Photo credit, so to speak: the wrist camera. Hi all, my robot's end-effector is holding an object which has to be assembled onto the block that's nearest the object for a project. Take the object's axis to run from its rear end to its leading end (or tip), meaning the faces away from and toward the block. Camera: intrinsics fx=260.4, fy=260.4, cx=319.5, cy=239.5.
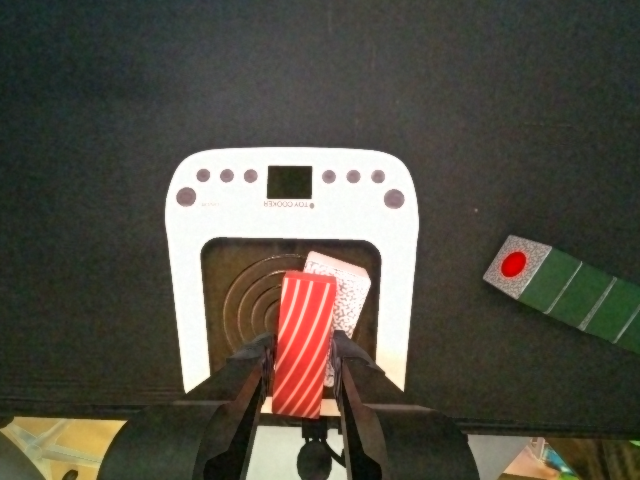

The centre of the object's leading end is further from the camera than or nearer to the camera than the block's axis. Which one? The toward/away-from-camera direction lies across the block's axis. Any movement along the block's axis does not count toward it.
Further
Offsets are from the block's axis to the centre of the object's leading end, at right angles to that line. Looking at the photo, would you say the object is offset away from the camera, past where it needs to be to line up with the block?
Yes
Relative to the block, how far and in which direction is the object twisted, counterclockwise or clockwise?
It's twisted 10.7° counterclockwise.
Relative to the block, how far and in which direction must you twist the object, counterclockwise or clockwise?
Twist it 10.7° clockwise.
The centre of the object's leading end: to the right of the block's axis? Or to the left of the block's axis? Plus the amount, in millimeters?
7.9 mm left
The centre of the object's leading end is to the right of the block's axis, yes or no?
No
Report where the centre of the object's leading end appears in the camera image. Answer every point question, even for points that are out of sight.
(304, 340)
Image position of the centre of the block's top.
(320, 327)
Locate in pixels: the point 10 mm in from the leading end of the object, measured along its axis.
(302, 352)
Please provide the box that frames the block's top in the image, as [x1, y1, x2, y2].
[271, 258, 373, 389]
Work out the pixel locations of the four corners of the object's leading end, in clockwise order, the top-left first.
(286, 270), (336, 276), (320, 403), (275, 397)
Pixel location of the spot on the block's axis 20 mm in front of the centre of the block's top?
(318, 348)
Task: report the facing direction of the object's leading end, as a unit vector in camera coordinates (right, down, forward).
[0.04, -0.20, 0.98]
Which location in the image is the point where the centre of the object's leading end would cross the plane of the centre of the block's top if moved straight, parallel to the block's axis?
(306, 329)
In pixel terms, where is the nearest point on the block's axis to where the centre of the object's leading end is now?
(319, 338)
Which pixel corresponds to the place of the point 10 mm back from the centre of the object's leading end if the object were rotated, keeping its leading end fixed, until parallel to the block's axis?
(302, 352)
